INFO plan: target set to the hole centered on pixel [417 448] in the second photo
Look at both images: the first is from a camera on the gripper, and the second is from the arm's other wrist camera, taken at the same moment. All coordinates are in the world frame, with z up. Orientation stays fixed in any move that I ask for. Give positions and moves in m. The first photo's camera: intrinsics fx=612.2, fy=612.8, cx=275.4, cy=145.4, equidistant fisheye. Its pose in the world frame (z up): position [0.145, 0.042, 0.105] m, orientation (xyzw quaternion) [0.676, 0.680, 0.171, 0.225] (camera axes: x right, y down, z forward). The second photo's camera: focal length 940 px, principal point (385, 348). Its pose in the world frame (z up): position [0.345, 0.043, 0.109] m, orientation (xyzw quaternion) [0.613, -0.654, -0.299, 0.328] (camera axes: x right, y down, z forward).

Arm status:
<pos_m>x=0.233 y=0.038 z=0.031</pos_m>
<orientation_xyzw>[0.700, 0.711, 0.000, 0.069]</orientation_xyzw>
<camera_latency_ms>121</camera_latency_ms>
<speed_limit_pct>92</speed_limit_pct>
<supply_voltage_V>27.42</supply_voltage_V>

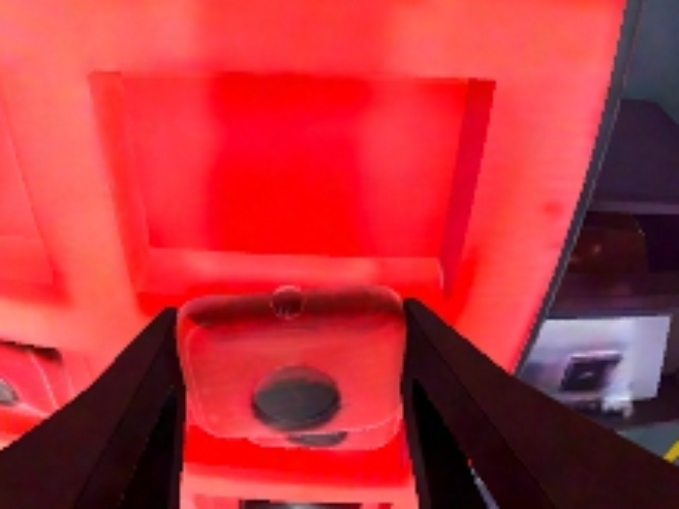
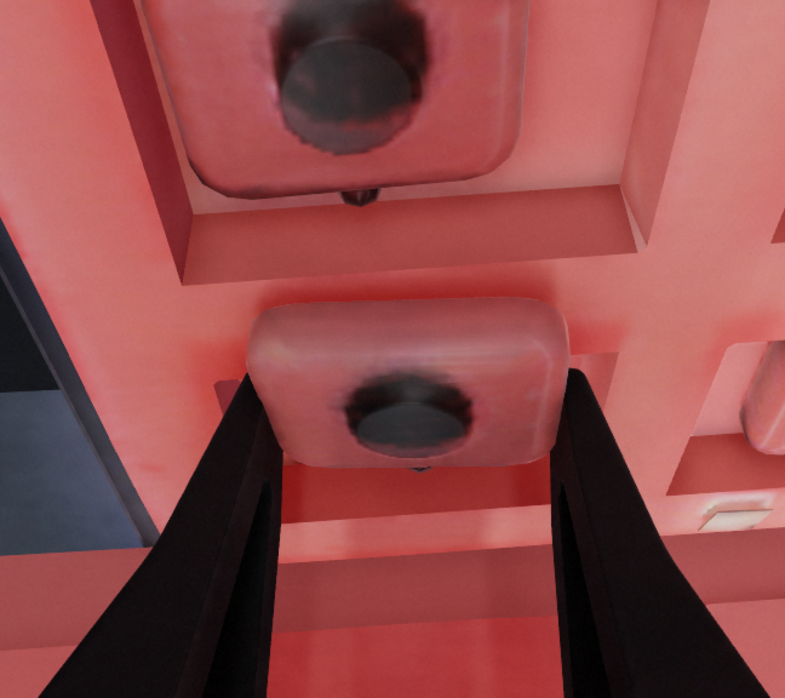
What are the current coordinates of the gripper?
x=0.233 y=0.038 z=0.031
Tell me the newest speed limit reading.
92%
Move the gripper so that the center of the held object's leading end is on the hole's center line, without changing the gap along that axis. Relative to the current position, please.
x=-0.032 y=-0.001 z=0.000
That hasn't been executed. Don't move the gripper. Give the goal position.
x=0.233 y=0.038 z=0.031
